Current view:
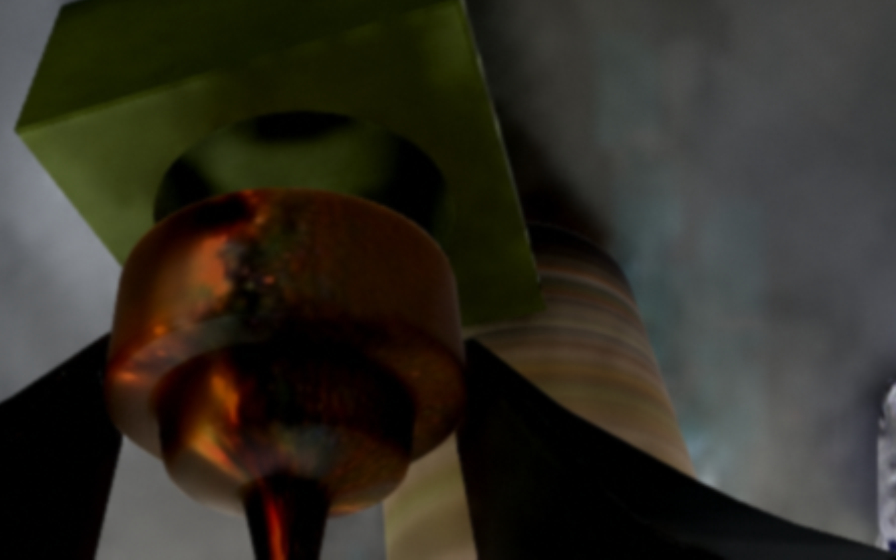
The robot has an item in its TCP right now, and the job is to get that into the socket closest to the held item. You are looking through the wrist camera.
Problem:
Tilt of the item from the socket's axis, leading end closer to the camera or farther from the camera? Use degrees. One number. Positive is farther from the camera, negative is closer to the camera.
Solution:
-2
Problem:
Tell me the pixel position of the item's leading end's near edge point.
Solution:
(287,184)
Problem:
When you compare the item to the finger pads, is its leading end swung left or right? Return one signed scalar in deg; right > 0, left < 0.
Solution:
-1
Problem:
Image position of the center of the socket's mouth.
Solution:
(303,226)
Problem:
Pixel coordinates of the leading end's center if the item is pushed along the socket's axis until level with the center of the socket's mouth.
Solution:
(289,204)
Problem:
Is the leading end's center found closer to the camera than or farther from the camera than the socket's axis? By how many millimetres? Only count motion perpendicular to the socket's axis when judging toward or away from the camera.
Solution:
closer, 6.0 mm
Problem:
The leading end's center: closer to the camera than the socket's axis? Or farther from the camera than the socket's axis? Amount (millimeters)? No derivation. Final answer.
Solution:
closer, 6.0 mm
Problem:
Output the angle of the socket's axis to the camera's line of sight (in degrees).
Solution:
48°
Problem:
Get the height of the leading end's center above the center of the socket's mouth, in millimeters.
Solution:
22.2 mm
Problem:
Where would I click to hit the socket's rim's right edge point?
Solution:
(453,228)
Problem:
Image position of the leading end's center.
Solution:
(287,298)
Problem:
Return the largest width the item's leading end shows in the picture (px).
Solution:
336 px
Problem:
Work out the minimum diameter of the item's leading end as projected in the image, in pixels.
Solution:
199 px
